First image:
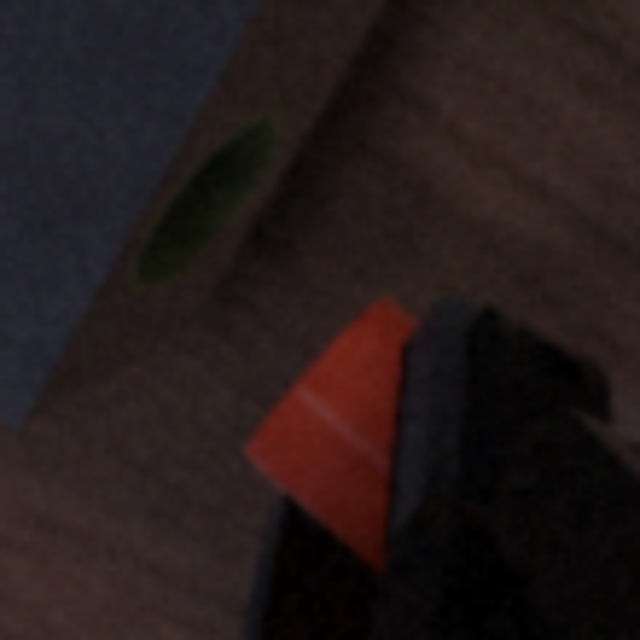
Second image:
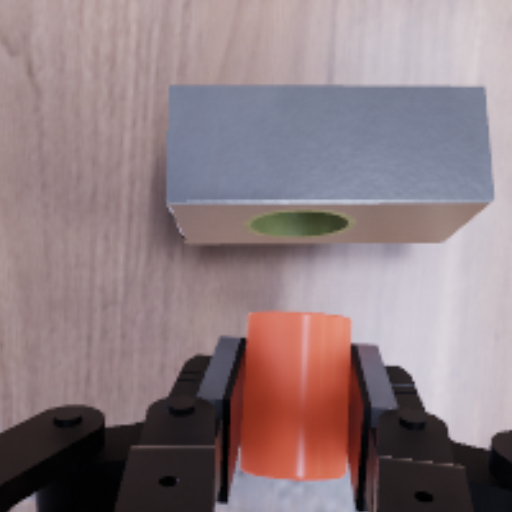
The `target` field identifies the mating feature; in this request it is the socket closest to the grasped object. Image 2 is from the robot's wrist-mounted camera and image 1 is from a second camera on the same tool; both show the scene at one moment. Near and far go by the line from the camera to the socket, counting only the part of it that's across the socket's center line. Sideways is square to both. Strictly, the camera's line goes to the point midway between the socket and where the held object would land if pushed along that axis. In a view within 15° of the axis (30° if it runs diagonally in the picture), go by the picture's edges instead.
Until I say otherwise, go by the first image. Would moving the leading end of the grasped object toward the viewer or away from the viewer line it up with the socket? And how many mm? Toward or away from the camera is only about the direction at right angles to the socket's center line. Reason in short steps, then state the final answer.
The first image: leading end at (315, 376), socket at (208, 203)
The second image: leading end at (299, 317), socket at (299, 224)
Let g be the gap along the axis, d the offset away from the first image's camera, and s the offset downward in the first image
s ≈ 8.1 mm
In the first image it looks 22.4 mm out along the axis: 0.96 g + 0.27 d - 0.01 s = 22.4
In the second image it looks -0.4 mm across the axis (right is positive): -0.57 d - 0.82 s = -0.4
Solving: g = 26.5 mm, d = -11.0 mm
Answer: Away, 11.0 mm
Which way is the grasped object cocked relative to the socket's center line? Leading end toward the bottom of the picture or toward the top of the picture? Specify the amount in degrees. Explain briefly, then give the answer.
Leading end at (315, 376)
10 mm back along its center line: (380, 432)
If it were straight, that would be at (381, 429)
The difference has a component of 3.4 px toward the bottom of the picture
At about 8.61 px/mm, that's 3.4 / 8.61 = 0.4 mm
Its tail end leans asin(0.4 / 10) = 2° that way, so its leading end points toward the top of the picture
Answer: Up, 2°
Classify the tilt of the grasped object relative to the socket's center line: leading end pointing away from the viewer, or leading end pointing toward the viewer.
Toward
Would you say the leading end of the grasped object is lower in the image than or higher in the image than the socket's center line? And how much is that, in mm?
Lower, 8.1 mm
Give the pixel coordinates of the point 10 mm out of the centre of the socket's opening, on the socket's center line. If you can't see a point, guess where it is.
(267, 251)
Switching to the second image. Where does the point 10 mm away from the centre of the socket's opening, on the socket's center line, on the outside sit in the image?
(300, 261)
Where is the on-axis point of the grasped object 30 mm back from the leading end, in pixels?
(294, 446)
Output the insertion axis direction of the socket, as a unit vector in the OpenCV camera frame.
[-0.01, -0.98, 0.21]
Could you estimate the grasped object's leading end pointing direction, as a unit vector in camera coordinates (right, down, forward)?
[0.05, -0.98, 0.18]
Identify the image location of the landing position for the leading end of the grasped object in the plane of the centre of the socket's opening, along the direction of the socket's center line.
(297, 210)
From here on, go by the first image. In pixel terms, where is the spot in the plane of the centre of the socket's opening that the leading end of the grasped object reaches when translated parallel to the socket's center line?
(147, 238)
